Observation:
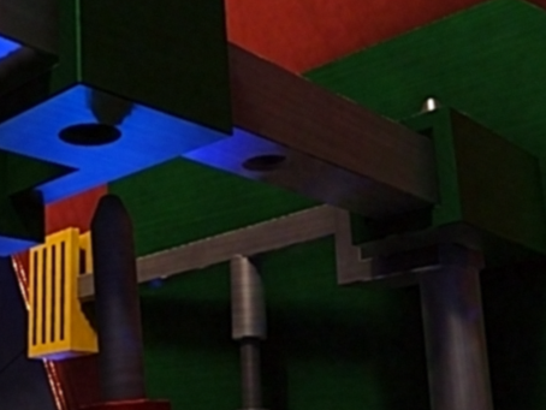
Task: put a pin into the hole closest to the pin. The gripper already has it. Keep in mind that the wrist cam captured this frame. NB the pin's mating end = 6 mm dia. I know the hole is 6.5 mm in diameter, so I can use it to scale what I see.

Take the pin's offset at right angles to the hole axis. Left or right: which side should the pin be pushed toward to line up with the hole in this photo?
left

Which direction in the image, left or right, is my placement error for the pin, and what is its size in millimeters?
Right, 2 mm

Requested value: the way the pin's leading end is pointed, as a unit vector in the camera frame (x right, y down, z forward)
[-0.07, -0.97, 0.24]

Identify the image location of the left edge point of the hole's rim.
(63, 134)

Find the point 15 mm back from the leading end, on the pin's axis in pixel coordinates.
(117, 301)

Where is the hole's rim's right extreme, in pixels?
(115, 132)

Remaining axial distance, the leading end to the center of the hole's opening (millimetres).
7 mm

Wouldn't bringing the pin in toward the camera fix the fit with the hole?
Yes

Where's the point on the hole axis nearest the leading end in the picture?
(91, 183)

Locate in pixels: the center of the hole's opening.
(89, 133)

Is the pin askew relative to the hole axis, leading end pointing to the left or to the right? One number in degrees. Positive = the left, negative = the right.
+2

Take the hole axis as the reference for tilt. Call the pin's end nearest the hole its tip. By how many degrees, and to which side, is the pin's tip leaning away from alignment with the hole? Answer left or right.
2 degrees, left

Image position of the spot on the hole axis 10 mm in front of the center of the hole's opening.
(91, 204)

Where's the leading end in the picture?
(109, 196)
